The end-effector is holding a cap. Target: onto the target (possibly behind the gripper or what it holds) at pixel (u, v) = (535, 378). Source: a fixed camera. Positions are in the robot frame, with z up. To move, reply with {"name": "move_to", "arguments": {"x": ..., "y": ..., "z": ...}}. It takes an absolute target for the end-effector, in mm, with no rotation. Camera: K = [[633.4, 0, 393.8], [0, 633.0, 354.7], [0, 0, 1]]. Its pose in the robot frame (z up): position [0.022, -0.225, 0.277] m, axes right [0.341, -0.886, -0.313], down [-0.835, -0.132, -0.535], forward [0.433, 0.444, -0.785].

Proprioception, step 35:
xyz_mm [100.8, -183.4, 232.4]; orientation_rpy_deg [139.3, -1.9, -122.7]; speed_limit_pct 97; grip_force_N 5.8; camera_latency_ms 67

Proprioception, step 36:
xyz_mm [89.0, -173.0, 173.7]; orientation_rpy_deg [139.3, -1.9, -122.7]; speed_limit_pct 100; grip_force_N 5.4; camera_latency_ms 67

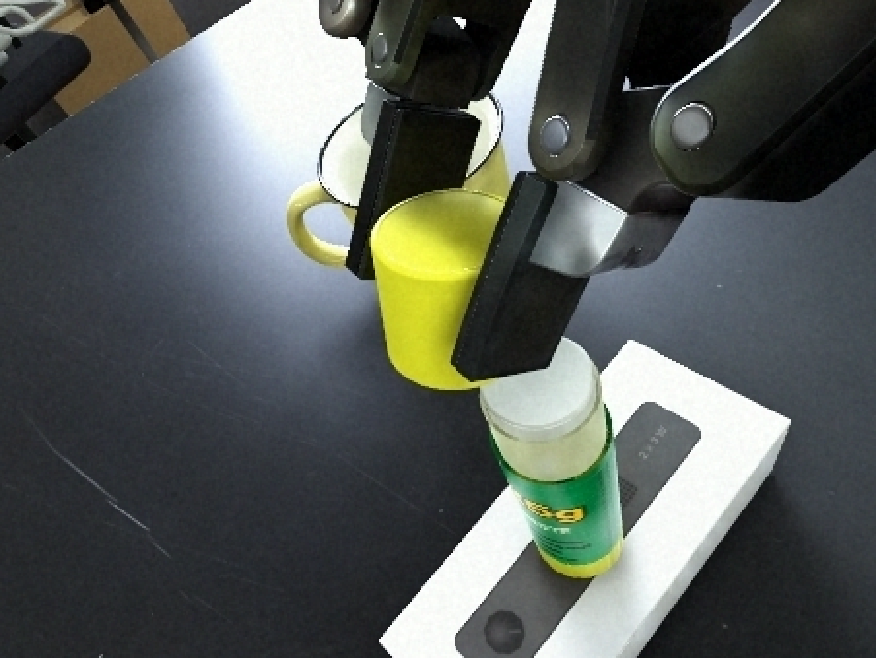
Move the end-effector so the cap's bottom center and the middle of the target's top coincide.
{"name": "move_to", "arguments": {"x": 87.4, "y": -190.0, "z": 164.7}}
